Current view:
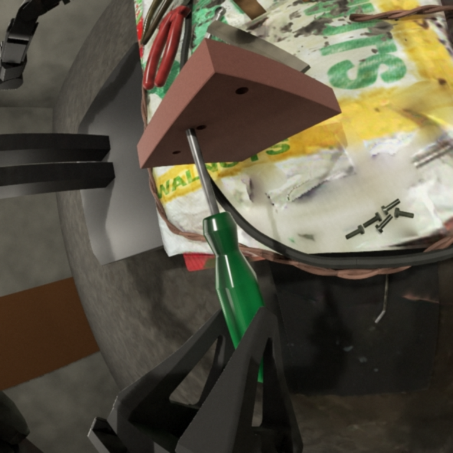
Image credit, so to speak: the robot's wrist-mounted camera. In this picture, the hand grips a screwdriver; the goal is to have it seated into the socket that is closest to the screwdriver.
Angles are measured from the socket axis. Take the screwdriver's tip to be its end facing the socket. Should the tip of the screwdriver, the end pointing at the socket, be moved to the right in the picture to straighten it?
Yes
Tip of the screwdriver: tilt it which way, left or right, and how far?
4° to the right
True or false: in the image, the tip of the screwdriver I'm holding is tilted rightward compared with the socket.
False
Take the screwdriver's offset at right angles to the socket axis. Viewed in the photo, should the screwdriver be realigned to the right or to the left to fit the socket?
Right
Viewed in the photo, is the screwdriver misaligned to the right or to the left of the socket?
Left
